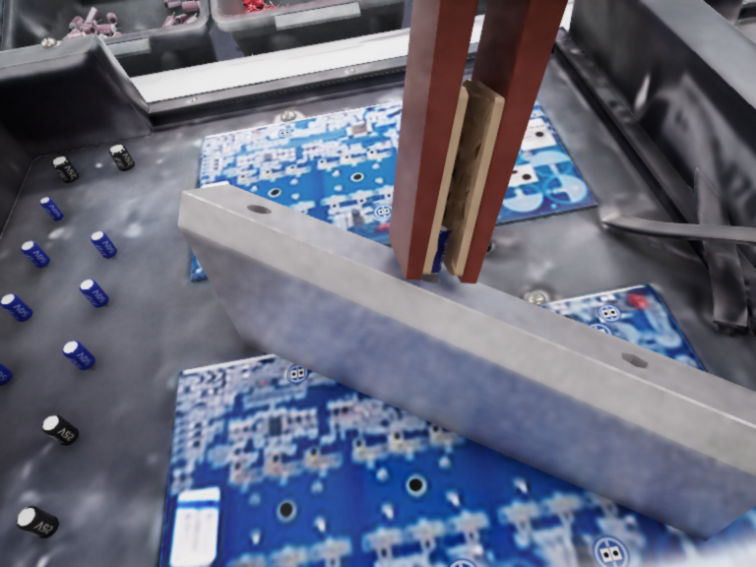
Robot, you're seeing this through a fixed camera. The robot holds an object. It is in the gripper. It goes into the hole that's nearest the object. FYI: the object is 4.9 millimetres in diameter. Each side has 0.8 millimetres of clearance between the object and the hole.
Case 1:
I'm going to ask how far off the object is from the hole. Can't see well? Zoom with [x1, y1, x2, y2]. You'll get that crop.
[380, 210, 480, 310]
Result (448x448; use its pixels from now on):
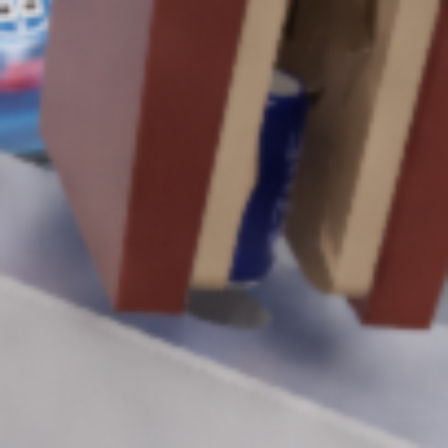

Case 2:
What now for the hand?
Swing the object's rear end 5° right and 6° farther from the camera, pivoting on its leading end. Then push it straight in.
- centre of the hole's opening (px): [211, 300]
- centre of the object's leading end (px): [225, 269]
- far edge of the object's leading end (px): [231, 251]
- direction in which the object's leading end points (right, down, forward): [-0.15, 0.88, 0.46]
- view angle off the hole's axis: 70°
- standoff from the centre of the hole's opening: 2 mm
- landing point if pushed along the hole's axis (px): [215, 301]
